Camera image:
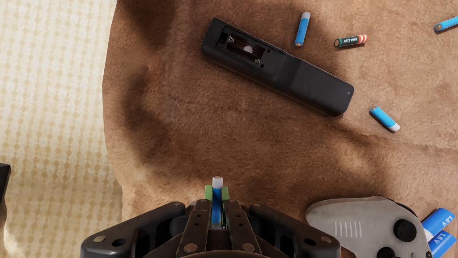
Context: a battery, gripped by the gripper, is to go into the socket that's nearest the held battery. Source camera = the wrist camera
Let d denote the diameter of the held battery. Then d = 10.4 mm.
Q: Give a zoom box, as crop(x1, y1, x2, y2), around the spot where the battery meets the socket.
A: crop(170, 150, 270, 250)
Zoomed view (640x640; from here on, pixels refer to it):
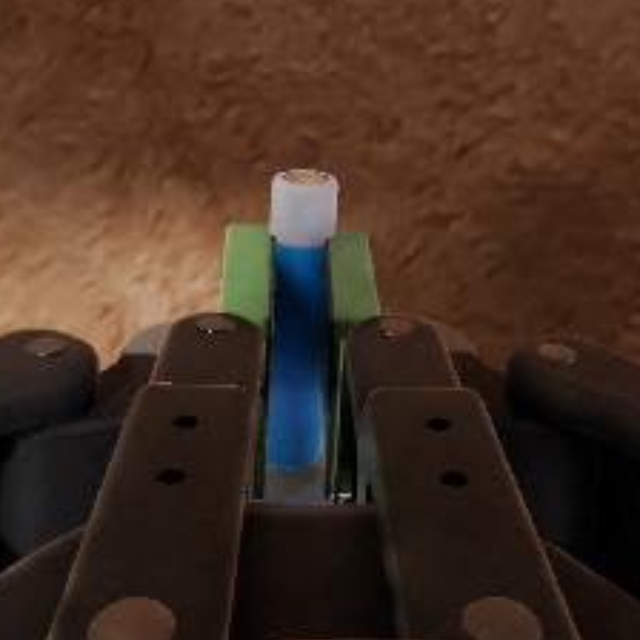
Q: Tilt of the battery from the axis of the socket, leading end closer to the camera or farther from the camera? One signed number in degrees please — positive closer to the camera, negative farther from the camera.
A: 0
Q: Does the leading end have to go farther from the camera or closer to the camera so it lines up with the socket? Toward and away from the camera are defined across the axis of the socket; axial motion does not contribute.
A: closer
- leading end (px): (288, 459)
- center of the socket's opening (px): (287, 477)
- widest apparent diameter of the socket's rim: 72 px
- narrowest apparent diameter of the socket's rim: 40 px
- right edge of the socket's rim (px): (323, 479)
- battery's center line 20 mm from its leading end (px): (296, 332)
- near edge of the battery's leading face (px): (287, 477)
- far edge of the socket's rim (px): (289, 457)
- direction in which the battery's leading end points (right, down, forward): [-0.06, 1.00, -0.02]
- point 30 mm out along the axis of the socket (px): (302, 282)
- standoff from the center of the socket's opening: 1.0 mm
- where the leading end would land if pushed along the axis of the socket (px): (288, 466)
